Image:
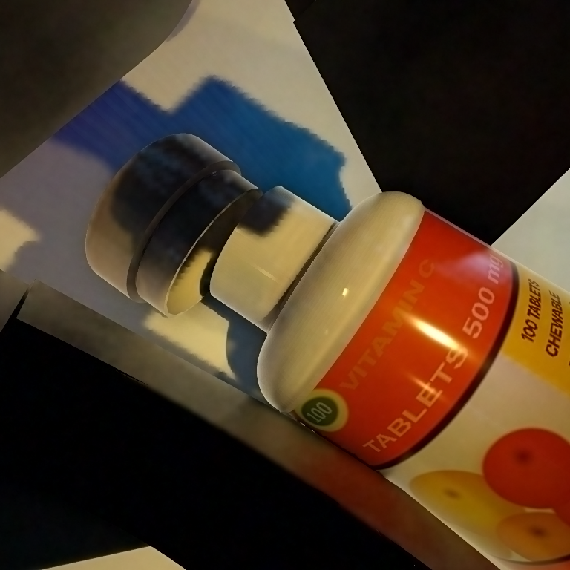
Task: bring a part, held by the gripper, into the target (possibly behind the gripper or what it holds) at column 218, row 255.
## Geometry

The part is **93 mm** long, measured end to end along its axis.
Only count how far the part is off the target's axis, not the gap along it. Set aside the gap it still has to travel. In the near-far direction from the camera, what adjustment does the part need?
Move it nearer the camera.
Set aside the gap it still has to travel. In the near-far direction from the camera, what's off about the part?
It's too far from the camera.
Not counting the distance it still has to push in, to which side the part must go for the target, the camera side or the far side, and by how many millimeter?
To the camera side, 4.6 mm.
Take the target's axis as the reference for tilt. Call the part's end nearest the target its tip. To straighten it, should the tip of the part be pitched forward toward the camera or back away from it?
The tip should be pitched forward toward the camera.
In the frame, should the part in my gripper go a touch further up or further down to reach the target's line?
down
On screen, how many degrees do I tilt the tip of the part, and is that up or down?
2.3°, up
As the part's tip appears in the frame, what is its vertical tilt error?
Tip tilted down
